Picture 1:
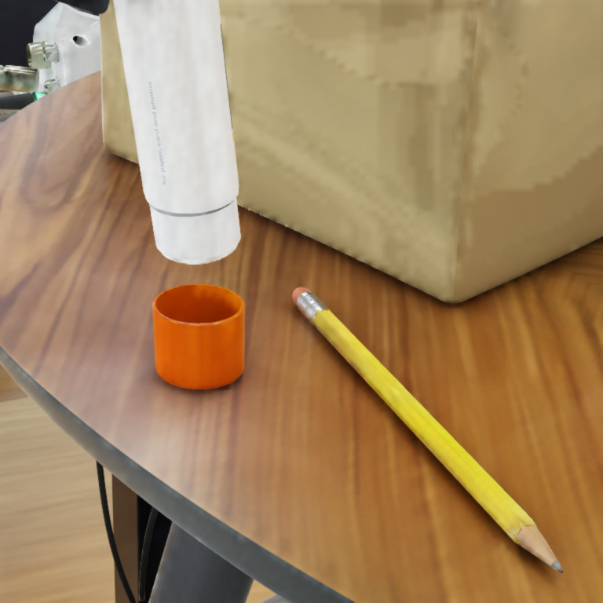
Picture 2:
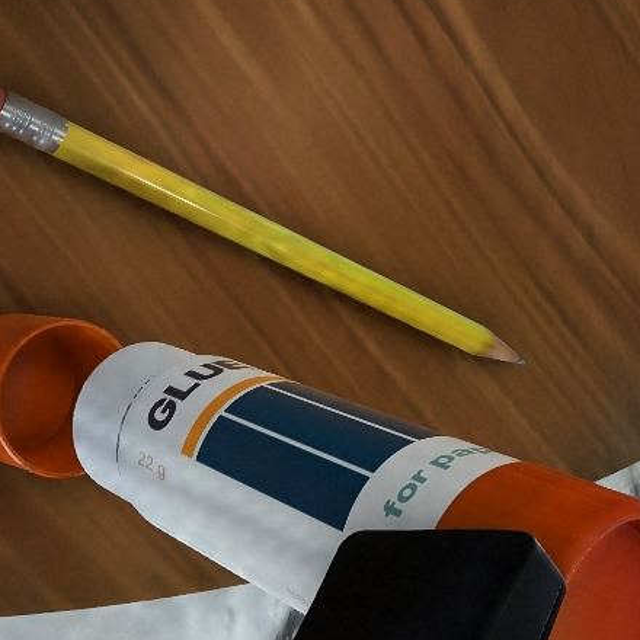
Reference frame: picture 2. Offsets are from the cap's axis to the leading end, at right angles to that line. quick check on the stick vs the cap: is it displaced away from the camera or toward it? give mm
away from the camera, 2.0 mm
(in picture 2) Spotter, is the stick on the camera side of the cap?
No
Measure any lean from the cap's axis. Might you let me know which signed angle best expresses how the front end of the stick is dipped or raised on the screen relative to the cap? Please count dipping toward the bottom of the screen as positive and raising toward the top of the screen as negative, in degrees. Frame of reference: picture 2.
-6°
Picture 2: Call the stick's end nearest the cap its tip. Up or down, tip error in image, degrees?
Up 6°
